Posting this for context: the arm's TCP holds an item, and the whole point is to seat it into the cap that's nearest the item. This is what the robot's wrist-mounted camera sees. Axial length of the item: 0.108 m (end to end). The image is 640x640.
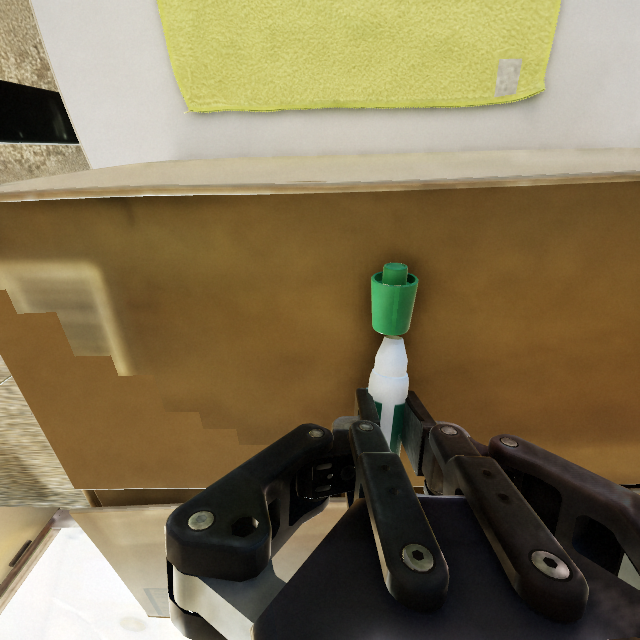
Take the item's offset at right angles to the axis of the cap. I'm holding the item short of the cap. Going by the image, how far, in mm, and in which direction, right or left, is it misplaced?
1.9 mm, right
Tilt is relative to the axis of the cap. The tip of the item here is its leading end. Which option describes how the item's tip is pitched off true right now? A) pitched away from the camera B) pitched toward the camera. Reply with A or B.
A
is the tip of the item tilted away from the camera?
yes
